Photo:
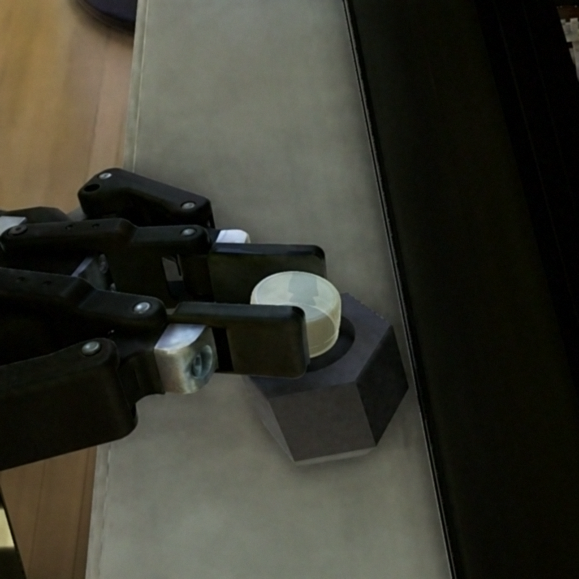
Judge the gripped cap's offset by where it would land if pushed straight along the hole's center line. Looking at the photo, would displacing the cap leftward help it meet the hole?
No
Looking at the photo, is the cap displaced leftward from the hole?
Yes
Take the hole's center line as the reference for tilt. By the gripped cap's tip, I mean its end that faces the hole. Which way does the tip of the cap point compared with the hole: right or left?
Left
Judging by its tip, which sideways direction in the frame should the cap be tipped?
Right
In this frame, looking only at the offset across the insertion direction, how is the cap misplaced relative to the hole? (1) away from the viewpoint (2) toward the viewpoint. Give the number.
2
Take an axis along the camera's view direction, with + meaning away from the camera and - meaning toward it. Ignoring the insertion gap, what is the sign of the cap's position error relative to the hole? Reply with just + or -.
-
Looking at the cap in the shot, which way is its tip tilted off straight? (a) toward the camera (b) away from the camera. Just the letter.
b
